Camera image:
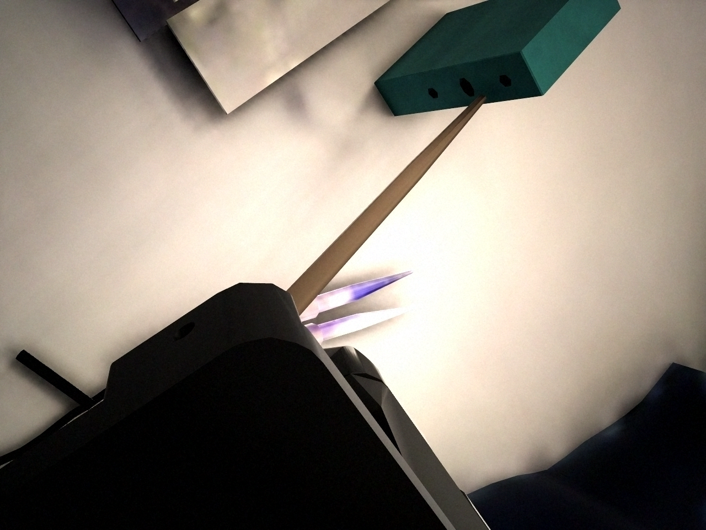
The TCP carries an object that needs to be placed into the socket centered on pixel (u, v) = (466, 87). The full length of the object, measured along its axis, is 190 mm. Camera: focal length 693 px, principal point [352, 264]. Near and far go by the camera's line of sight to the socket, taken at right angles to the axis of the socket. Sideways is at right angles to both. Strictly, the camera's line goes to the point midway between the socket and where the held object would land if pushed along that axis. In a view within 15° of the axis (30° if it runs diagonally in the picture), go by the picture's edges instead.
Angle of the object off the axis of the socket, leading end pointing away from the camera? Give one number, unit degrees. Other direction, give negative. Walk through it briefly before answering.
Leading end at [482, 97]
50 mm back along its center line: [383, 205]
If it were straight, that would be at [381, 205]
The difference has a component of 1.5 px towards the camera
At about 1.55 px/mm, that's 1.5 / 1.55 = 1.0 mm
Its back end leans asin(1.0 / 50) = 1° that way, so its leading end points away from the camera
=> +1
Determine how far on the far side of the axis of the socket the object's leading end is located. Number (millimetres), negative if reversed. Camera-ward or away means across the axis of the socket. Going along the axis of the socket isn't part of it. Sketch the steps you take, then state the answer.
Leading end at [482, 97], socket at [466, 87]
Gap along the axis ≈ 3.5 mm
Pushed straight in, it lands at [489, 90]
Its miss has a component of 13.0 px towards the camera
Scale that way ≈ 2.05 px/mm
Offset = 13.0 / 2.05 = 6.3 mm
=> -6.3
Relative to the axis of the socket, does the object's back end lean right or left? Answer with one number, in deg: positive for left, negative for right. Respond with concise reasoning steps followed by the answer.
Leading end at [482, 97]
50 mm back along its center line: [383, 205]
If it were straight, that would be at [381, 205]
The difference has a component of 1.4 px right
At about 3.58 px/mm, that's 1.4 / 3.58 = 0.4 mm
Its back end leans asin(0.4 / 50) = 0° that way
=> 0
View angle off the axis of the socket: 53 degrees
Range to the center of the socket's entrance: 22.9 cm
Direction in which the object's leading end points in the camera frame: [0.62, -0.69, 0.37]
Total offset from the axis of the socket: 8.6 mm
